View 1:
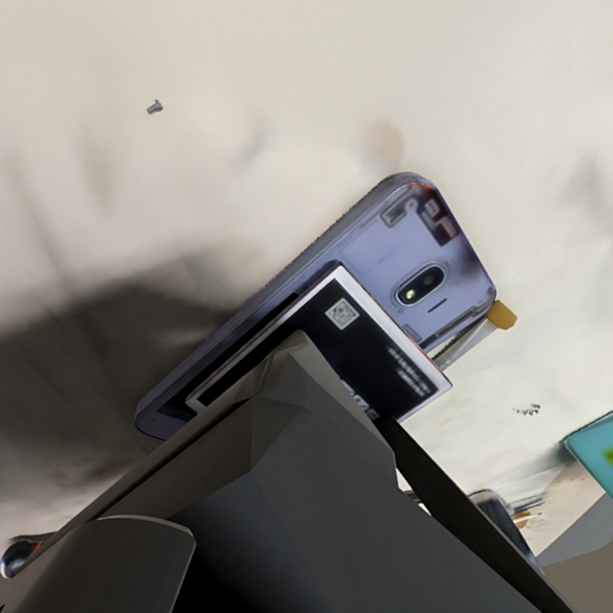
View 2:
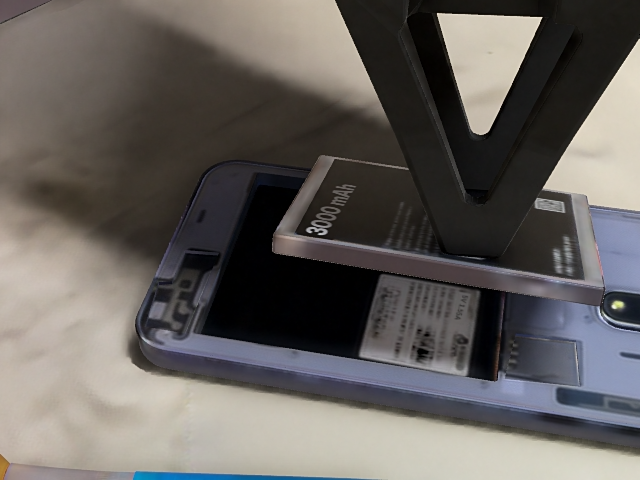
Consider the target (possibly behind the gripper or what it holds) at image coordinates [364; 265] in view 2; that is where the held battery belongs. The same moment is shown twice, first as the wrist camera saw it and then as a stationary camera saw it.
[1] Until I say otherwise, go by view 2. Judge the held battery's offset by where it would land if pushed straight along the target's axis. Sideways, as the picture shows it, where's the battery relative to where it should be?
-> Too far right
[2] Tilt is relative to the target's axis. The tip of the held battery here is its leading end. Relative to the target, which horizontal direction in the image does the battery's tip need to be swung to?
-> Right
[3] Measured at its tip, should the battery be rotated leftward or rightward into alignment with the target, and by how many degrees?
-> Rightward, 4°
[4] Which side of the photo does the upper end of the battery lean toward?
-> The right.
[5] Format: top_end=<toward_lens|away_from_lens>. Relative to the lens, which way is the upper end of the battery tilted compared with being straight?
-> top_end=away_from_lens
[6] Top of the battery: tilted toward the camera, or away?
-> Away
